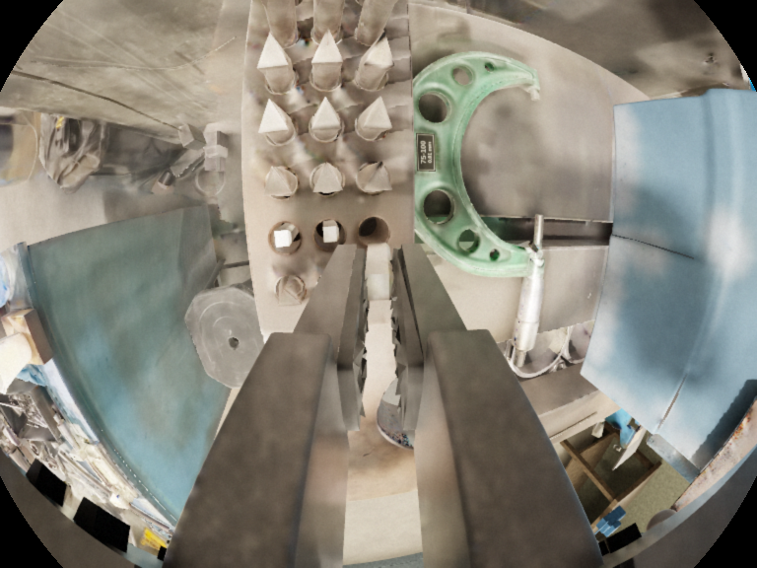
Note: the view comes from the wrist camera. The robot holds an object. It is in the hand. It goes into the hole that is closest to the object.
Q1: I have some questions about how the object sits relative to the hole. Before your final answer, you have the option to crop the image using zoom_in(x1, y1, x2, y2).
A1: zoom_in(330, 190, 460, 320)
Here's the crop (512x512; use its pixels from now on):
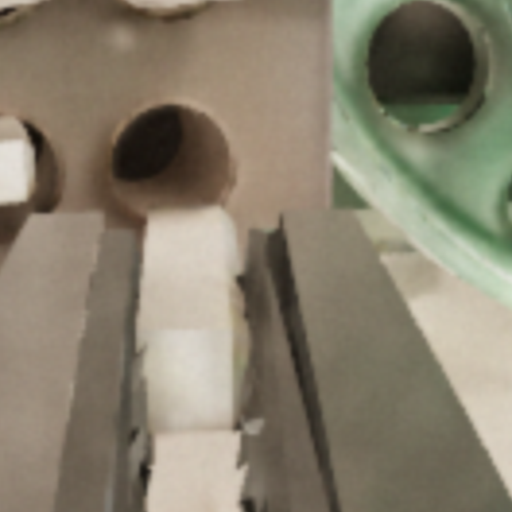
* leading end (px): (191,244)
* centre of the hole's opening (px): (172,164)
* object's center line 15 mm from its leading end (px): (192,322)
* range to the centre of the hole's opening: 11.2 cm
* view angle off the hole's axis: 12°
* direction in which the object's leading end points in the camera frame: [0.00, -0.41, 0.91]
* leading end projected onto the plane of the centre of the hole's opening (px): (135,184)
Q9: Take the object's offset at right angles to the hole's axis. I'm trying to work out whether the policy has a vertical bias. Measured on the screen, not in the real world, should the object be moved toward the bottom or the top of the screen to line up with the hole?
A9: Top
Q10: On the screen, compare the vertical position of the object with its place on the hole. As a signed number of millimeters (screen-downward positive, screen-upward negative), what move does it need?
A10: -1.8 mm
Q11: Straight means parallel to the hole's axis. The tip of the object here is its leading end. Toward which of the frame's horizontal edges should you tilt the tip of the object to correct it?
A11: Toward the bottom edge
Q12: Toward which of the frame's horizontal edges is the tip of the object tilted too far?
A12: Toward the top edge
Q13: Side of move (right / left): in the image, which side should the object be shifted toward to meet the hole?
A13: Right
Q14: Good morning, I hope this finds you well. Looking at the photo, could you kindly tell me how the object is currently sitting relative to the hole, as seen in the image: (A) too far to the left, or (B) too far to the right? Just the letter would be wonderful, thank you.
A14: A
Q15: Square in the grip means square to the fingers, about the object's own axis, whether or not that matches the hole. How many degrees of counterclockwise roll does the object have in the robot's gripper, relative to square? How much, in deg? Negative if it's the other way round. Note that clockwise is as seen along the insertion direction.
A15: 0
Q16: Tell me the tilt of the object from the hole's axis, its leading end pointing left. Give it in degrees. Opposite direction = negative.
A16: -10
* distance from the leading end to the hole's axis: 0.0040 m
